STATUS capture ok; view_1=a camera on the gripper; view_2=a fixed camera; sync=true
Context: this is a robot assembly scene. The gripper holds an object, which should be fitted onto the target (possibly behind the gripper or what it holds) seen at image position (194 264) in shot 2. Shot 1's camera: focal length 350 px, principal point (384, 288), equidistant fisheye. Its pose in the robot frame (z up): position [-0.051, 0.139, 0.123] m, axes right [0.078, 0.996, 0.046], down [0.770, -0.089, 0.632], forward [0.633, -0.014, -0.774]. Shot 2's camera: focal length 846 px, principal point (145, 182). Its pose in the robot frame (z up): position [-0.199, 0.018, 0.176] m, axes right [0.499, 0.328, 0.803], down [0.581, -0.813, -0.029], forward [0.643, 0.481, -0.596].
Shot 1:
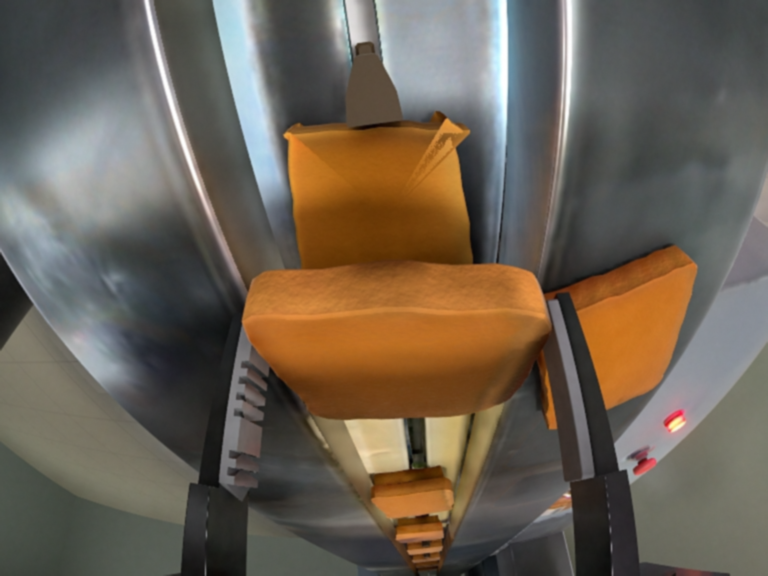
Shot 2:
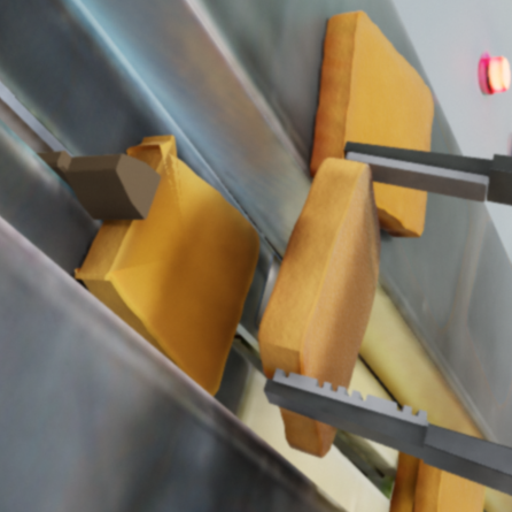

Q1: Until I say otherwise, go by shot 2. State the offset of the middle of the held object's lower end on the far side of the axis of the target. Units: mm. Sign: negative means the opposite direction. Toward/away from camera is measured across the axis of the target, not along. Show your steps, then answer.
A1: Shot 2: leading end at (309, 299), target at (194, 264)
Shot 1: leading end at (405, 347), target at (385, 231)
Let g be the gap along the axis, d the offset away from shot 2's camera, and s the offset downward in shot 2
s ≈ 9.9 mm
In shot 2 it looks 39.1 mm out along the axis: 0.84 g + 0.55 d - 0.01 s = 39.1
In shot 1 it looks 2.9 mm across the axis (right is positive): 0.48 d - 0.88 s = 2.9
Solving: g = 30.8 mm, d = 24.2 mm
Answer: 24.2
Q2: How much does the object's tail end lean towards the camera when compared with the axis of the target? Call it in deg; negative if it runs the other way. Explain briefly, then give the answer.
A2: If it were straight, the object would be seen about 64° from end-on
It's seen about 77° from end-on
Its tail end leans 77 - 64 = 13° away from the camera, so its leading end points towards the camera
Answer: -13
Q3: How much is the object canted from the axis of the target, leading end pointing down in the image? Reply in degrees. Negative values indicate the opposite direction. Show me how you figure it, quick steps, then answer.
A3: Leading end at (309, 299)
10 mm back along its center line: (337, 306)
If it were straight, that would be at (336, 300)
The difference has a component of 5.7 px down in the image
At about 3.03 px/mm, that's 5.7 / 3.03 = 1.9 mm
Its tail end leans asin(1.9 / 10) = 11° that way, so its leading end points up in the image
Answer: -11
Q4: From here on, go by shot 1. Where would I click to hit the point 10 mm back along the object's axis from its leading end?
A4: (406, 376)
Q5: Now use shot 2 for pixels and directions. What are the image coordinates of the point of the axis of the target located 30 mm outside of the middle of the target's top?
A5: (273, 267)
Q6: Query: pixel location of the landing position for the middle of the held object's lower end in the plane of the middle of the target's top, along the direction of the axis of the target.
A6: (230, 294)
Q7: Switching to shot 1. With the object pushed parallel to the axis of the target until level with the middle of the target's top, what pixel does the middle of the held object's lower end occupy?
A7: (398, 288)
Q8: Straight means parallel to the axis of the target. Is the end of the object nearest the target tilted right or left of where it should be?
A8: right
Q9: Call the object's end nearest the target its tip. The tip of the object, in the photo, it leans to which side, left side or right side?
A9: right
